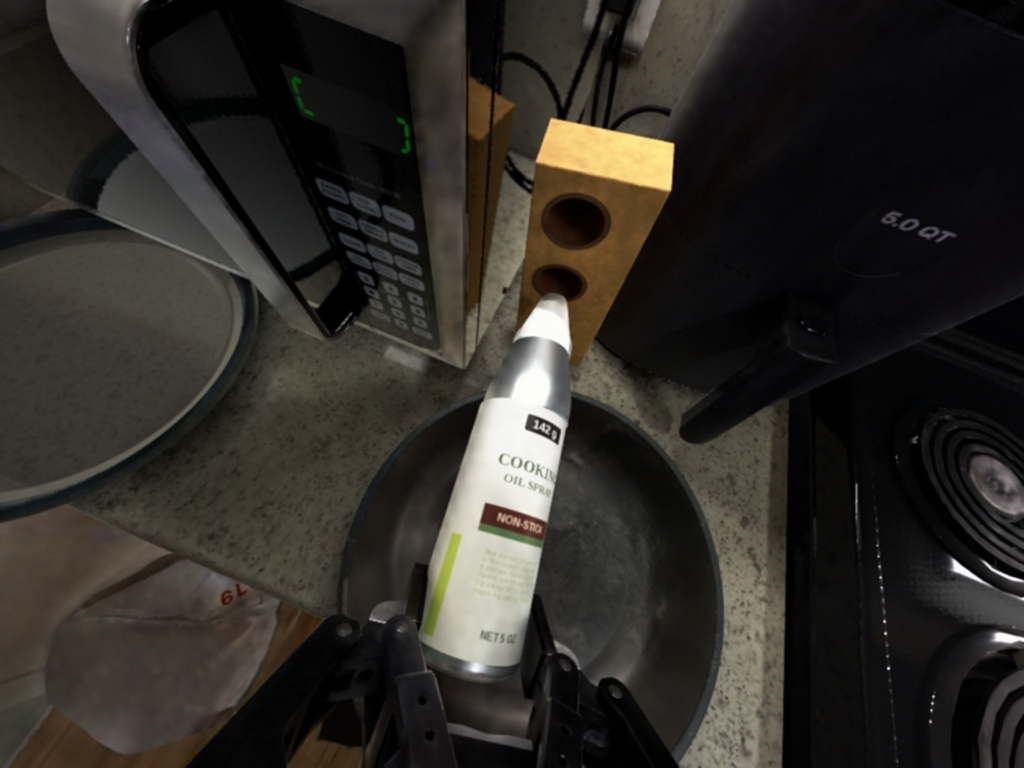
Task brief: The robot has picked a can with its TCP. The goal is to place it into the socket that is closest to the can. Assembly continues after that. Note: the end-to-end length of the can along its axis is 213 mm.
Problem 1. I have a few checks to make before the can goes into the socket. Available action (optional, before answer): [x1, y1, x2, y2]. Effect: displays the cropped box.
[440, 200, 690, 450]
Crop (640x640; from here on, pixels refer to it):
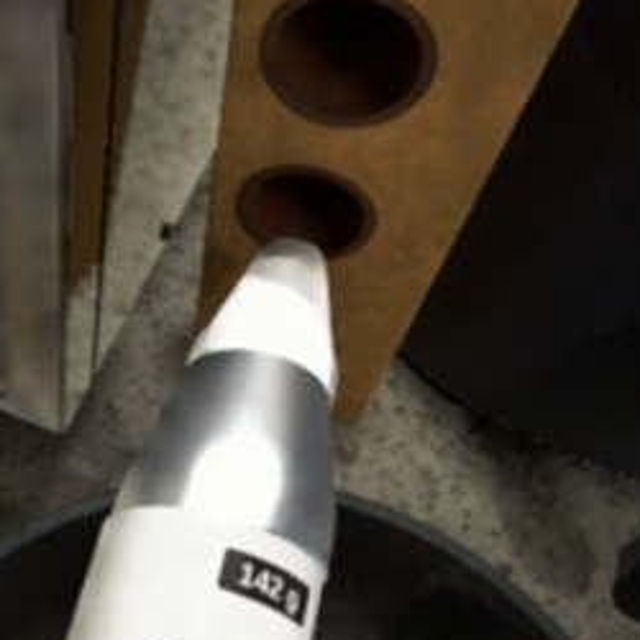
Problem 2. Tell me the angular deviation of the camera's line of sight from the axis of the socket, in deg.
48 deg
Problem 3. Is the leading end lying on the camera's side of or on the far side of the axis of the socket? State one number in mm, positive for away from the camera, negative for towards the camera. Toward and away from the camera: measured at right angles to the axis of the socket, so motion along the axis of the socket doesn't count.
-9.0
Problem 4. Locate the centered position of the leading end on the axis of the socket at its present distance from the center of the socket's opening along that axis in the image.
(290, 274)
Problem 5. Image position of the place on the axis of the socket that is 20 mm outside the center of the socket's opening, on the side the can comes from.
(291, 267)
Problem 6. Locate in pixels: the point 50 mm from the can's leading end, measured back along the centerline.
(255, 403)
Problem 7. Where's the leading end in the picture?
(294, 254)
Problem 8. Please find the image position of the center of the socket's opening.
(304, 215)
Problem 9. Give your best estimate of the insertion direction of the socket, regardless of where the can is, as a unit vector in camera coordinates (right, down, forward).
[0.24, -0.88, 0.41]
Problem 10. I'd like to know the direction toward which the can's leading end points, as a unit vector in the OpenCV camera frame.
[0.25, -0.87, 0.42]
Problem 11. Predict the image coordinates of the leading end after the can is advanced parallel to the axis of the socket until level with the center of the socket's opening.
(308, 194)
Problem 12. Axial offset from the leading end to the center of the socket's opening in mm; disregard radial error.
23.0 mm
